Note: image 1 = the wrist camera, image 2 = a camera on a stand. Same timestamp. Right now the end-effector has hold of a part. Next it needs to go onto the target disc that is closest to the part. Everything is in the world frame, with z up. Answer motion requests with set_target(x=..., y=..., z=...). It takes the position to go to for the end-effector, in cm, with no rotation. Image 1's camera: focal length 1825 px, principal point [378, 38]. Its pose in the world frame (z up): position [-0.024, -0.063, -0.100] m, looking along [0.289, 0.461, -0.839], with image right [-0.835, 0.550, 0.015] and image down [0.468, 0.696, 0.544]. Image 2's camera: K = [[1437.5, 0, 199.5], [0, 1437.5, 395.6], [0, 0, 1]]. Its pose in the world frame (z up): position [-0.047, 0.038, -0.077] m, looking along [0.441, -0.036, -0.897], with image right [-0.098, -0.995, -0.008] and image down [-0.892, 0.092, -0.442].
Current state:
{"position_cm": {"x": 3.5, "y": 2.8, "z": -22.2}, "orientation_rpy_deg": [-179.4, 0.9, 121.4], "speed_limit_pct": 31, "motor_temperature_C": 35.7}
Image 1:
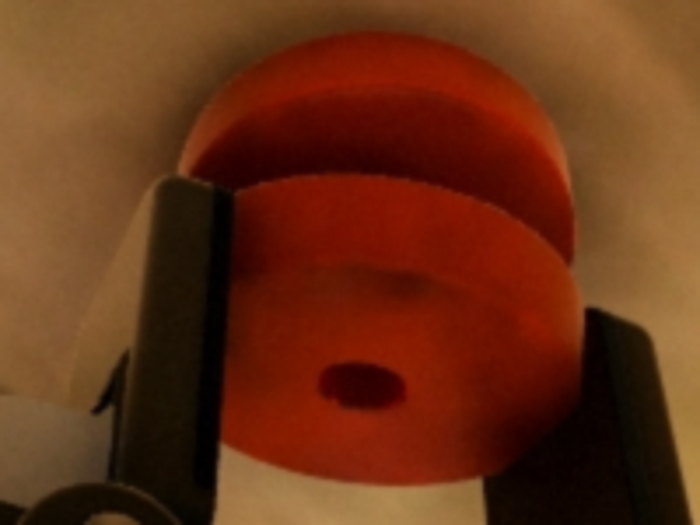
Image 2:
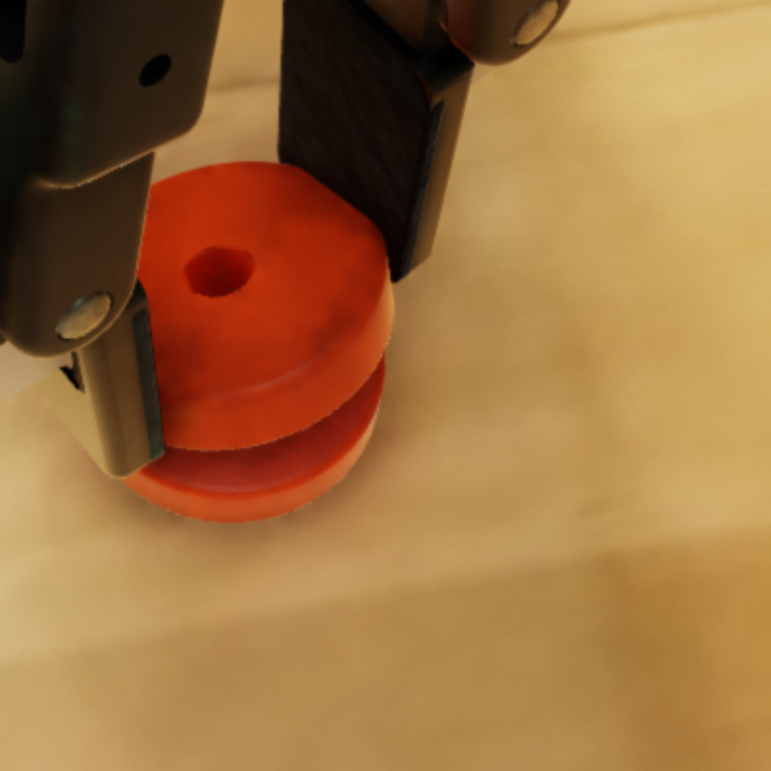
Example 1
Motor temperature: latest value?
35.7 C

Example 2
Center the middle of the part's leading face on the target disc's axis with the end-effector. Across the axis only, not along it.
set_target(x=3.5, y=2.8, z=-22.2)

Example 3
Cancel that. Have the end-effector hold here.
set_target(x=3.5, y=2.8, z=-22.2)
